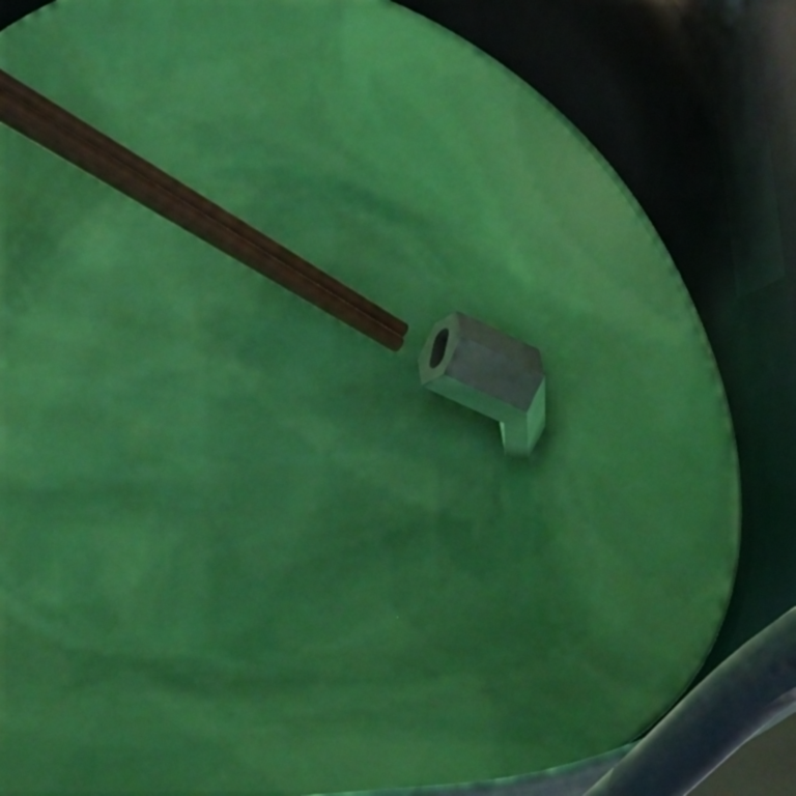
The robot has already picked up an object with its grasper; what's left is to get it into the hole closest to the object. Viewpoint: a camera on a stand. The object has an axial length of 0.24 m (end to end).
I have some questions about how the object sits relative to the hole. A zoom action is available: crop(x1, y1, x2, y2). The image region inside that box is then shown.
crop(320, 260, 490, 430)
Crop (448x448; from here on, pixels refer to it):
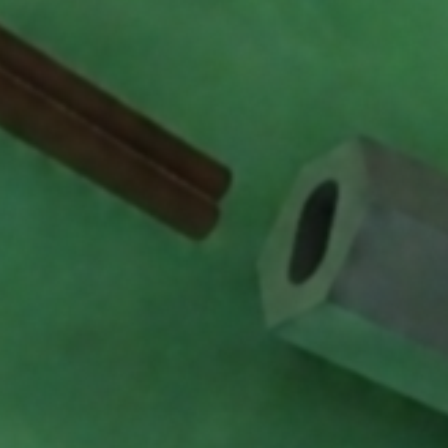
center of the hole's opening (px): (313, 232)
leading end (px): (215, 207)
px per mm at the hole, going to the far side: 4.8
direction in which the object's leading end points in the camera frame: [0.80, 0.47, 0.37]
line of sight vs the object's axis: 69.0°
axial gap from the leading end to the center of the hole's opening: 7.8 mm
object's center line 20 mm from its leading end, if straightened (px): (20, 116)
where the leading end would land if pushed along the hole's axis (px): (290, 242)
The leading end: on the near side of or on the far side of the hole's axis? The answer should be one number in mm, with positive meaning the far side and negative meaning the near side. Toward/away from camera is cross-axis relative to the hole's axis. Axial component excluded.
3.4
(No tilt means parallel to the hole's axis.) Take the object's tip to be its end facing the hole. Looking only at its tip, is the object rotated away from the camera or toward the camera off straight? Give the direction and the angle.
Toward the camera, 2.6°
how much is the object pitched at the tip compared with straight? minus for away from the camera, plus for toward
+2.6°
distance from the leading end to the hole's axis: 3.8 mm
